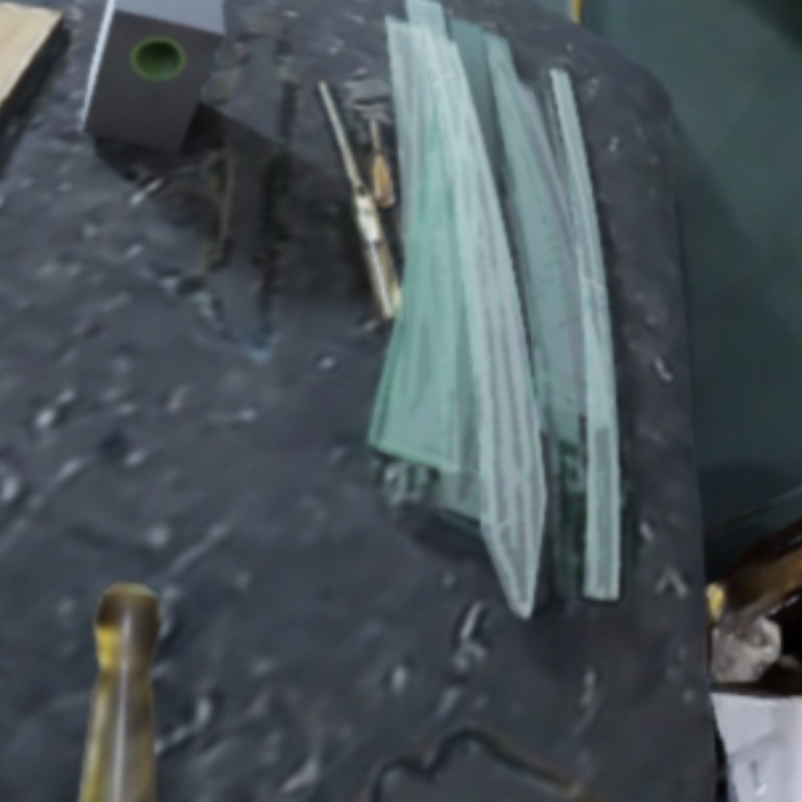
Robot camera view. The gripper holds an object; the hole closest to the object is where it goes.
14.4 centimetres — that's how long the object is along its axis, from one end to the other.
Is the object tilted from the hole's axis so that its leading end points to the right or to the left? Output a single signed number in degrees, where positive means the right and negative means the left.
1

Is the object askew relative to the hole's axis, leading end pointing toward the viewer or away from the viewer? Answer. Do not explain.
Toward

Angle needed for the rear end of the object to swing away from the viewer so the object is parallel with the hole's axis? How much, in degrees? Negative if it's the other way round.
-12
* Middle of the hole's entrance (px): (157, 59)
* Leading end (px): (130, 584)
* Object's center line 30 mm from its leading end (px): (117, 769)
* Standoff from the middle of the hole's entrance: 145.5 mm
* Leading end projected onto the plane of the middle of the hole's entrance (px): (156, 56)
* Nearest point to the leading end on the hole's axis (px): (133, 585)
